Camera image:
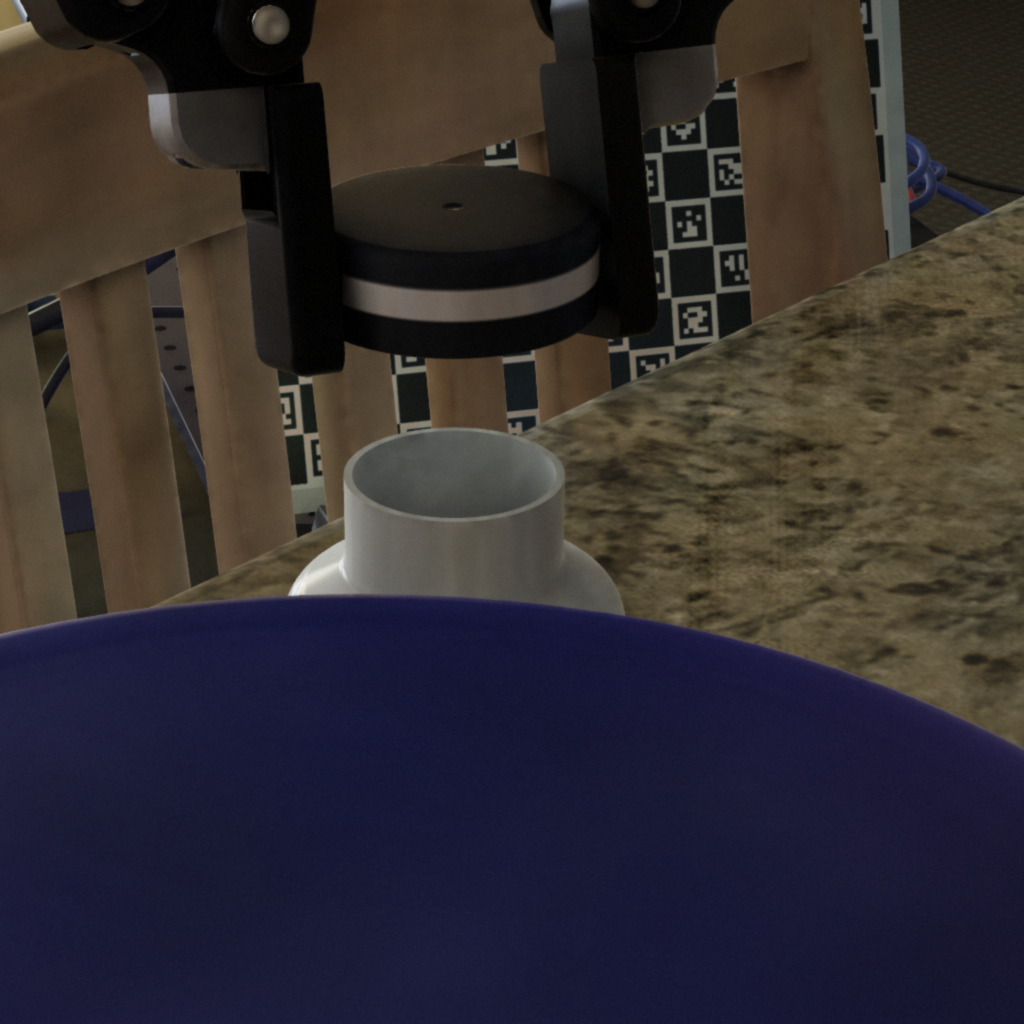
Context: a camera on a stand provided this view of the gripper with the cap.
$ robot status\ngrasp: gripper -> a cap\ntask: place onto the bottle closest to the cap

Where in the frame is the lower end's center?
(453, 306)
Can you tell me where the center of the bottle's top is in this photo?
(454, 472)
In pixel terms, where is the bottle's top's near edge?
(454, 522)
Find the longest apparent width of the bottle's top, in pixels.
219 px
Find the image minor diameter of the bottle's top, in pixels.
93 px
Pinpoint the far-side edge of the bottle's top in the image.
(454, 427)
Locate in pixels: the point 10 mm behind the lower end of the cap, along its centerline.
(453, 237)
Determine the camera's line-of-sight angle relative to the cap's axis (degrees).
69°
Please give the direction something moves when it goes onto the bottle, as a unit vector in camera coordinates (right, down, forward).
[-0.01, 0.90, 0.44]
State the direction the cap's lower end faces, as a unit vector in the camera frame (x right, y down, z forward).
[-0.01, 0.90, 0.43]
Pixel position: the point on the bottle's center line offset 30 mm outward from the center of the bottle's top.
(454, 275)
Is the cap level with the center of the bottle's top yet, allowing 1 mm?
no
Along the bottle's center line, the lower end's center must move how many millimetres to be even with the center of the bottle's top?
27 mm
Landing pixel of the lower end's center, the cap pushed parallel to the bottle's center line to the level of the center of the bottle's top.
(453, 483)
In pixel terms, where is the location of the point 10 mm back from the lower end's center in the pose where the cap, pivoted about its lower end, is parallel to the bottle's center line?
(453, 237)
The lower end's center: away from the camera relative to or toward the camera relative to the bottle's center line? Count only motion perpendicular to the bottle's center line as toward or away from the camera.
toward
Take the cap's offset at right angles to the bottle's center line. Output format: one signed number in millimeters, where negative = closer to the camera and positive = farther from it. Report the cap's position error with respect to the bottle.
-3
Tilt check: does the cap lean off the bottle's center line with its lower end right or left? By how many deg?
0°
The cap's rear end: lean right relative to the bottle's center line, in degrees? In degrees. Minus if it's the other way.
0
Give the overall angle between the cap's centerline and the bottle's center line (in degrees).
1°
